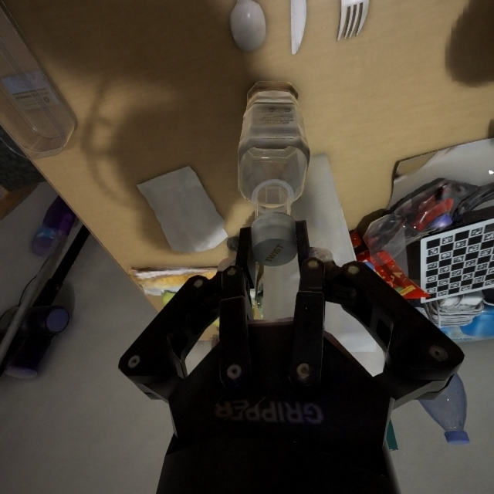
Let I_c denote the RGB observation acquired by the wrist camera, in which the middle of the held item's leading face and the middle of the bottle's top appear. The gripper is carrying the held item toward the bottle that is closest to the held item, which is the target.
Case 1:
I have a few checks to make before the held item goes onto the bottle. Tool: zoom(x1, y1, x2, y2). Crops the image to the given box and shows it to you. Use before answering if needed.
zoom(230, 190, 330, 290)
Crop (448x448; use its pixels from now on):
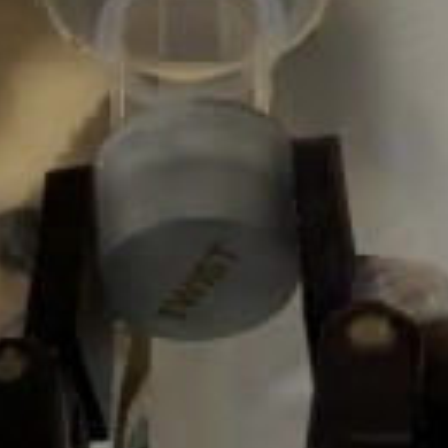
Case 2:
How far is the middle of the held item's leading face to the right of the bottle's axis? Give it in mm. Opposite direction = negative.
0.5
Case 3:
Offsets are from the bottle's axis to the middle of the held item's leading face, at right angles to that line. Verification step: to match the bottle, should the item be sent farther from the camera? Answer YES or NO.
NO
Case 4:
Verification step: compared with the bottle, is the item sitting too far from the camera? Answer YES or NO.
YES
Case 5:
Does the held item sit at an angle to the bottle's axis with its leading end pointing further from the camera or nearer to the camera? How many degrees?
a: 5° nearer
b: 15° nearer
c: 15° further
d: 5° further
a
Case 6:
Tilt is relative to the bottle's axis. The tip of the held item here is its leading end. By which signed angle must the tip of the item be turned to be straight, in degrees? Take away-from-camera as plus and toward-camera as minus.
+5°
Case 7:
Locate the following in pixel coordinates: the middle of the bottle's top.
[190, 113]
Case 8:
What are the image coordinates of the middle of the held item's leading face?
[194, 173]
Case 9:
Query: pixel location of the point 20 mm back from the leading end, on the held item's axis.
[198, 275]
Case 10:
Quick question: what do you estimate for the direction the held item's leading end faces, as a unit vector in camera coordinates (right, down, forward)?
[0.03, -0.77, 0.64]
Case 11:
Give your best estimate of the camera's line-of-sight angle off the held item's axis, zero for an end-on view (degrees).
46°
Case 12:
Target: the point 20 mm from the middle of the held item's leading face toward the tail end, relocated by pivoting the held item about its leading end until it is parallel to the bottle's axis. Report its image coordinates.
[194, 267]
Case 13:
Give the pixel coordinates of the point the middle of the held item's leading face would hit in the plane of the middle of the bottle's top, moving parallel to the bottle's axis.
[193, 125]
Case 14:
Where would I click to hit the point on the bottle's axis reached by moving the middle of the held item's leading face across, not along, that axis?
[190, 161]
